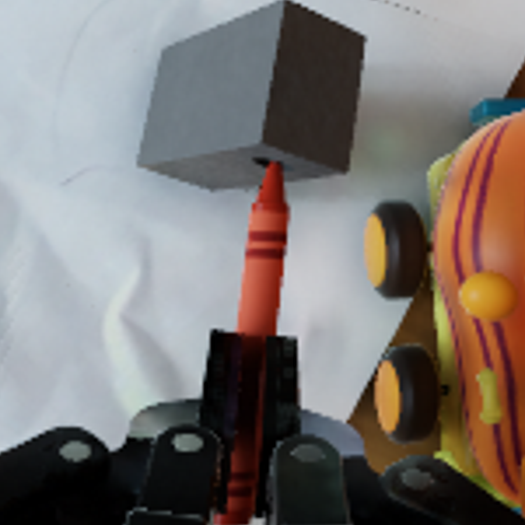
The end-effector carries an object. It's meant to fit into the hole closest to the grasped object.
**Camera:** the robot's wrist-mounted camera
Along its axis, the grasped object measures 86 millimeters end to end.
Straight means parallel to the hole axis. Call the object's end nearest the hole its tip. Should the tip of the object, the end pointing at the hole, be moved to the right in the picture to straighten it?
Yes

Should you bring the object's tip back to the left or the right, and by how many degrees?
The right, 4°
